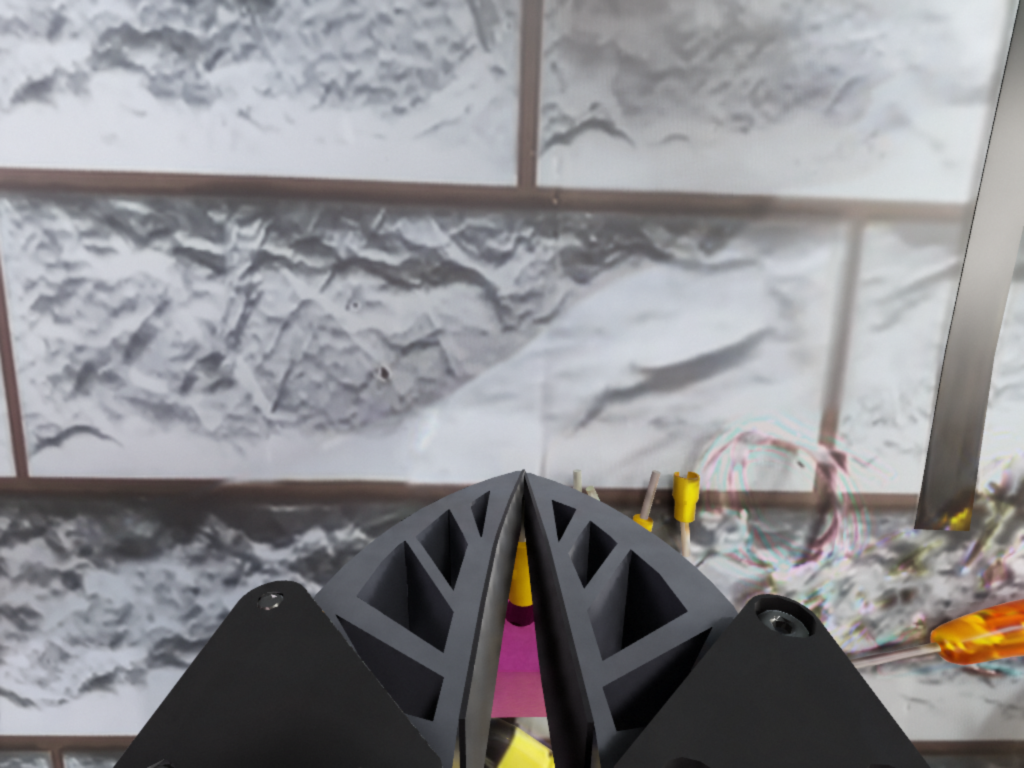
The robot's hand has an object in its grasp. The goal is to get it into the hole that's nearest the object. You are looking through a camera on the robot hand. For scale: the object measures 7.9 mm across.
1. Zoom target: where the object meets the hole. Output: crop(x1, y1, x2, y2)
crop(400, 520, 590, 710)
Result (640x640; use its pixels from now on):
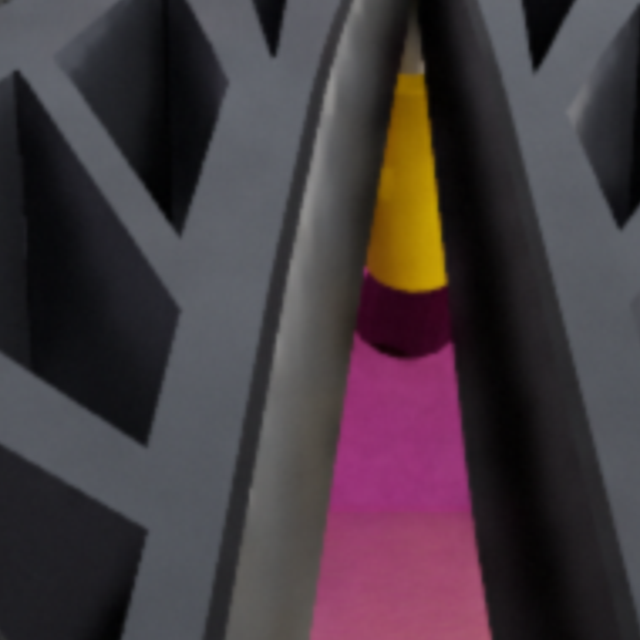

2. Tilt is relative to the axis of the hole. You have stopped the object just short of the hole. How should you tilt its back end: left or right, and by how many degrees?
Right, 13°

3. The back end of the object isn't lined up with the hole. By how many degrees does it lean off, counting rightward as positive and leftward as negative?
-13°

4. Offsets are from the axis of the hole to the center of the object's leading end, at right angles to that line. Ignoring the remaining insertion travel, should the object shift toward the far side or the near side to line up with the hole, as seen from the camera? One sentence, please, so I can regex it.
It should shift toward the near side.

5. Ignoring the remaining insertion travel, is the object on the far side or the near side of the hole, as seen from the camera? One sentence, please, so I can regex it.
It is on the far side.

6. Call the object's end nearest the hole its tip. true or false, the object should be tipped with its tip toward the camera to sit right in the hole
false

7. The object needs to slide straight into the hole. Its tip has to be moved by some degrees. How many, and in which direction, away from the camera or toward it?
19 degrees, away from the camera.
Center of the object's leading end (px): (415, 253)
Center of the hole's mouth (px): (404, 296)
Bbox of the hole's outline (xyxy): [342, 238, 466, 358]
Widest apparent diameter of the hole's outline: 126 px
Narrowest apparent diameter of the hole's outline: 117 px
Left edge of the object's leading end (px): (360, 247)
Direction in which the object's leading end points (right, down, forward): [0.03, 0.95, 0.31]
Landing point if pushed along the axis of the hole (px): (410, 272)
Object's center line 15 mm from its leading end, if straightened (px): (444, 137)
